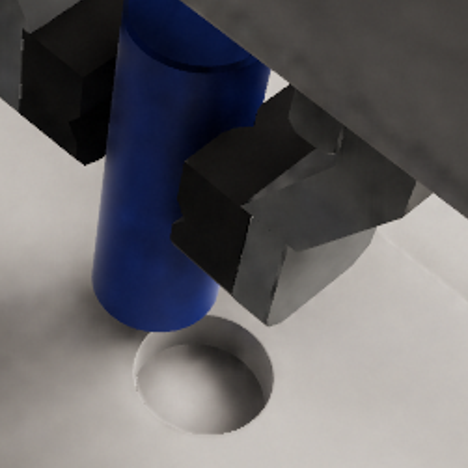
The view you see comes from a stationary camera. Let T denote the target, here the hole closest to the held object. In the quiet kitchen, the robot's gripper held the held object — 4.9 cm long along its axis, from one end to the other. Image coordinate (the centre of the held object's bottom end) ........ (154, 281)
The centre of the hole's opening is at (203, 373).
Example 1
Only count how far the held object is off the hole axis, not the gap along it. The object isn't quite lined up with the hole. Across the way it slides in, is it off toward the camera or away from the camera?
away

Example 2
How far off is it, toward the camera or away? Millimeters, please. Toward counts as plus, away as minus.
-9.3 mm

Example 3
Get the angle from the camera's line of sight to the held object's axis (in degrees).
35°

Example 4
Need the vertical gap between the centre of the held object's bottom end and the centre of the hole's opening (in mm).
4.7 mm

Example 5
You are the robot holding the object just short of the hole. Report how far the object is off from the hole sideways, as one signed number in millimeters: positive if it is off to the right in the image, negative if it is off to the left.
-8.0 mm

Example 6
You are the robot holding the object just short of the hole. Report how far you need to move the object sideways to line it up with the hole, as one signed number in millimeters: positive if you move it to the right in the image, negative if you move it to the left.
+8.0 mm

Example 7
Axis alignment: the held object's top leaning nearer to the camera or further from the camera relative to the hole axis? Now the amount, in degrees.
further, 2°

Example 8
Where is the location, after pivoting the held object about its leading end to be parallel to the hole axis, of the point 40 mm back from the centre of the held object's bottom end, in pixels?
(184, 78)

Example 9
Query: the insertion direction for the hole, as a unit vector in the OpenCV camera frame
[0.06, 0.52, 0.85]

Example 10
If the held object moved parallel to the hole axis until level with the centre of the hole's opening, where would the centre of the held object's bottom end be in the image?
(152, 300)

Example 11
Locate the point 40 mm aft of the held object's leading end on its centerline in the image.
(191, 70)

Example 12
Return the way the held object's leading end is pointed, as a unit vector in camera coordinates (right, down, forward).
[0.04, 0.54, 0.84]
